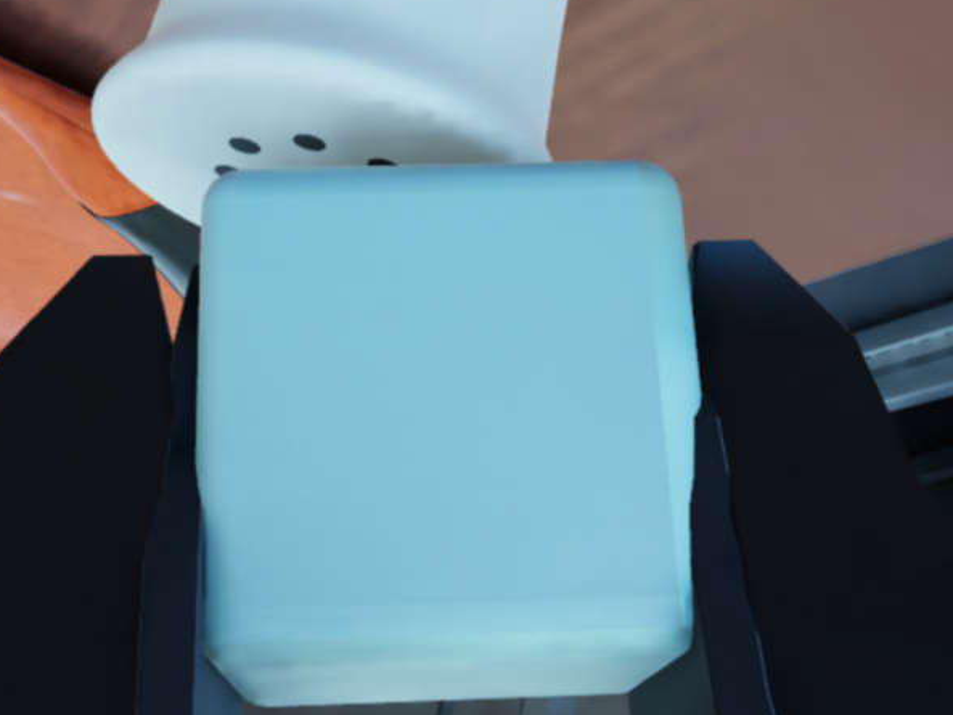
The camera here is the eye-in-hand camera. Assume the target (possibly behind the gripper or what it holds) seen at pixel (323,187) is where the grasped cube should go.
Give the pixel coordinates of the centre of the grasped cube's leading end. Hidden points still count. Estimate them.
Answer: (434, 238)
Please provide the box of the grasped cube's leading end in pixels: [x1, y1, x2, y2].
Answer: [199, 146, 681, 311]
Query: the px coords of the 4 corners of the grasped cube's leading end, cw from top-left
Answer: (199, 156), (681, 146), (616, 301), (240, 311)
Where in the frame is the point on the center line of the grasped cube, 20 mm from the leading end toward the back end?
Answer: (448, 585)
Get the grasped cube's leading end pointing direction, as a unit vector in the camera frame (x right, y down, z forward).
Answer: [-0.04, -0.92, 0.39]
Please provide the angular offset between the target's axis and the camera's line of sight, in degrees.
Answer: 67°
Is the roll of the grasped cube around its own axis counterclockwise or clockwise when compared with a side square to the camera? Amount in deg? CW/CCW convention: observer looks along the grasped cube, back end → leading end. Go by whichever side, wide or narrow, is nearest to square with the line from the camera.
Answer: clockwise, 2°
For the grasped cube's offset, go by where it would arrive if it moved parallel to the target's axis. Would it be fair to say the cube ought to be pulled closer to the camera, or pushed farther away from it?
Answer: pushed
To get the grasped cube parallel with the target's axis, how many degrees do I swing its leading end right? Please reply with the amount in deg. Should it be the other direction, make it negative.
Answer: +14
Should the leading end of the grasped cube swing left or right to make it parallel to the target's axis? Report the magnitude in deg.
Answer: right, 14°
